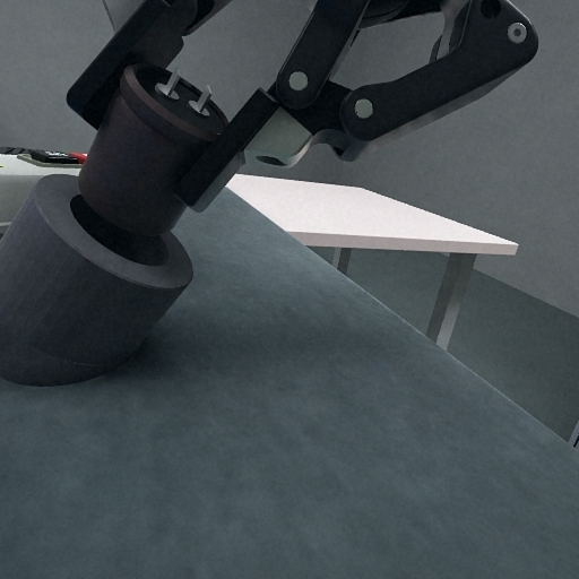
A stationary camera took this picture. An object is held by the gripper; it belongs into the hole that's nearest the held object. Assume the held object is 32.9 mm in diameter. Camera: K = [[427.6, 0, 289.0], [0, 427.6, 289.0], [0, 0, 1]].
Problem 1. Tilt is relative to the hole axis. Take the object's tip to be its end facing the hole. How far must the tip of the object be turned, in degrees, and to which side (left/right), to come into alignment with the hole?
5 degrees, left
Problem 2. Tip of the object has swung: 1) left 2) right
2
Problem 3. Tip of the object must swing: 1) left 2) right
1
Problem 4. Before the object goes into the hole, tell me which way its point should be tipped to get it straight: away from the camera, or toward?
Toward
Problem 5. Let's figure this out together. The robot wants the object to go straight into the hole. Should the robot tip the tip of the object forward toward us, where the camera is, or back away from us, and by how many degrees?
Forward toward us, 12 degrees.
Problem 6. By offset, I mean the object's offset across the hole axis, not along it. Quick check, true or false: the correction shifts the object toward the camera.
True
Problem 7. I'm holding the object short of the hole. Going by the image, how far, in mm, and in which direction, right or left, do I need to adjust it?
3.4 mm, right
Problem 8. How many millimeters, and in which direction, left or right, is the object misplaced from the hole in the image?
3.4 mm, left
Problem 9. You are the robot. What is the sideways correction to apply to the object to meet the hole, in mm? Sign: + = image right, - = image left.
+3.4 mm
